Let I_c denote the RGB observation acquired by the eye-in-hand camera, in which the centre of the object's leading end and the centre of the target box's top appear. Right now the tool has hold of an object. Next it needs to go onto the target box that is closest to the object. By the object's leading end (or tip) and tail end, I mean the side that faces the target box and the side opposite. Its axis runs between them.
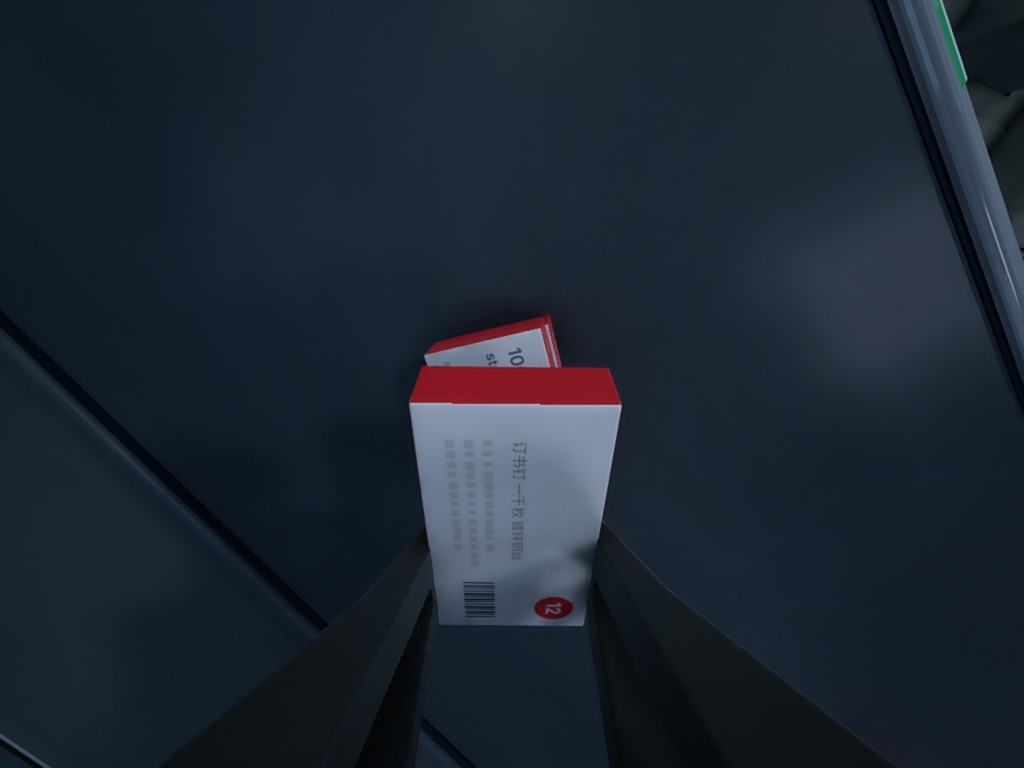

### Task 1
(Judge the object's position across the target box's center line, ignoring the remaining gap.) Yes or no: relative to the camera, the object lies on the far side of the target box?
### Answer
No

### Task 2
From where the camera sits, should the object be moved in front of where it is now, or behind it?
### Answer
behind

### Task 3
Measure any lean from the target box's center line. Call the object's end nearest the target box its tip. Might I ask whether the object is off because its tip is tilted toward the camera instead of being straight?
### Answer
Yes

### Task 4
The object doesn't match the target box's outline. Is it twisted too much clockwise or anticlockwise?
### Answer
clockwise

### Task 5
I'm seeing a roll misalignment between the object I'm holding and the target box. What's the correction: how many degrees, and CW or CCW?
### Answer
16.5° CCW

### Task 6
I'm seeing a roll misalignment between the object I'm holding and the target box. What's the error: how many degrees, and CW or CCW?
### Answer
16.5° CW

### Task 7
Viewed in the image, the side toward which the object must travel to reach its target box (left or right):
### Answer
Left

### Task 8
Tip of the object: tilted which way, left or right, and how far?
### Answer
8.3° to the left

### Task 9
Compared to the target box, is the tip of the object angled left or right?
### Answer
Left.

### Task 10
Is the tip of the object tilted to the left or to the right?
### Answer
The tip is tilted to the left.
